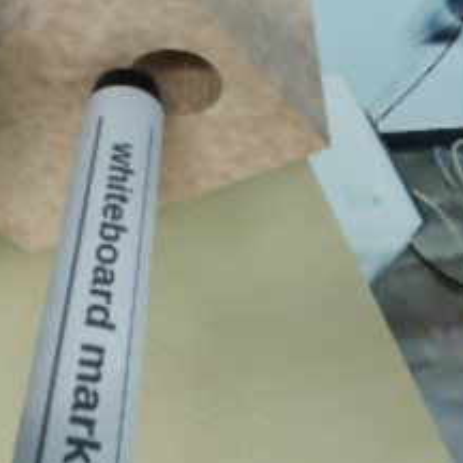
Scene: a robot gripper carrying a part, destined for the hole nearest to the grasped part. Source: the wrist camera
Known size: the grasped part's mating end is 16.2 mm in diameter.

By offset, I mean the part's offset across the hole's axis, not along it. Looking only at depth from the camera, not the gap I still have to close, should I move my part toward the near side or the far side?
Toward the near side.
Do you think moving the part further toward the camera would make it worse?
No
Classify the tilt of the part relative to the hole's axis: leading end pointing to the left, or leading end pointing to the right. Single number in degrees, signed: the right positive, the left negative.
-1
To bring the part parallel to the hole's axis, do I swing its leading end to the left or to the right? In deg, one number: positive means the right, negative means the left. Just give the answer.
1
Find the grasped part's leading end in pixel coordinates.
(128, 88)
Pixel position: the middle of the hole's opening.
(174, 84)
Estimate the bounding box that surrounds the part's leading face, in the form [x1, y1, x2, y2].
[94, 64, 162, 110]
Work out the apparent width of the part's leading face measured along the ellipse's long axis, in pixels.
68 px
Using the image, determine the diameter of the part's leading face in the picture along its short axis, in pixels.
46 px
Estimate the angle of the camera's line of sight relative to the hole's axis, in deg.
48°
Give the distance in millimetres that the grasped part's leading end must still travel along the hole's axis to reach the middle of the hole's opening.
1.4 mm
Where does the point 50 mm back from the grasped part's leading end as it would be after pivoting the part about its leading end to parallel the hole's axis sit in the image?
(85, 334)
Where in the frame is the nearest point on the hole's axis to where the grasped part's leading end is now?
(173, 89)
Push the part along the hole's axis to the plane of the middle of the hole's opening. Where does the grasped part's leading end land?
(128, 83)
